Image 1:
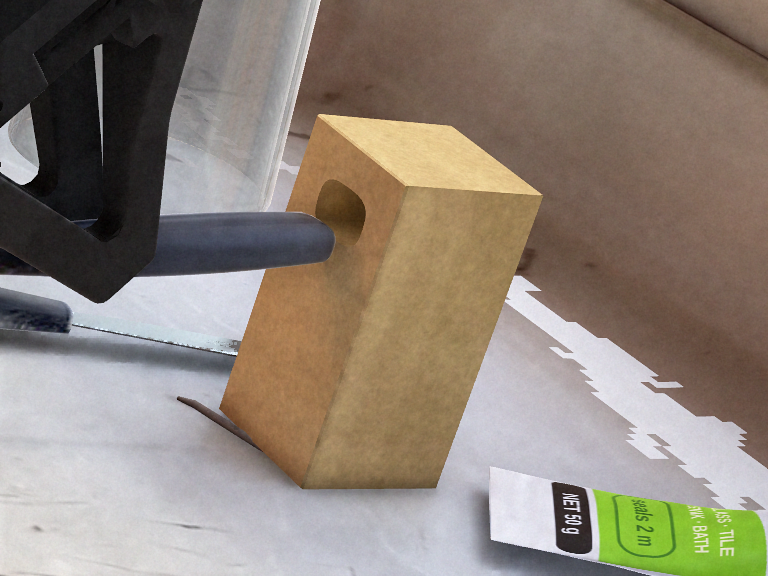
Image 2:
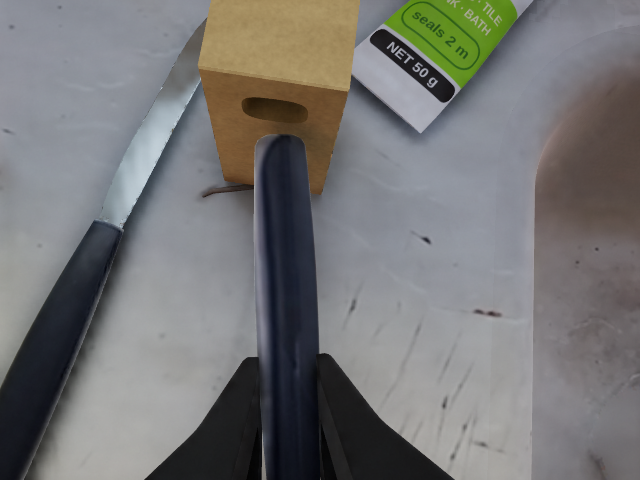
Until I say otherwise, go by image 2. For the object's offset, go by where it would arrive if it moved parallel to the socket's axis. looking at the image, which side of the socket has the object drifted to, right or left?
right
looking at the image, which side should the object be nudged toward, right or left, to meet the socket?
left
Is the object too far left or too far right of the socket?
right
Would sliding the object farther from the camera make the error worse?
Yes
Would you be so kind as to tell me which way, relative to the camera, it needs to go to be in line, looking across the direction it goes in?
Toward the camera
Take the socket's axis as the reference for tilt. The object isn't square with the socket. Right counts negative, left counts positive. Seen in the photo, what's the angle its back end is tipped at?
-10°
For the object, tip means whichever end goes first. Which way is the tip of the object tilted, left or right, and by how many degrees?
Left, 10 degrees
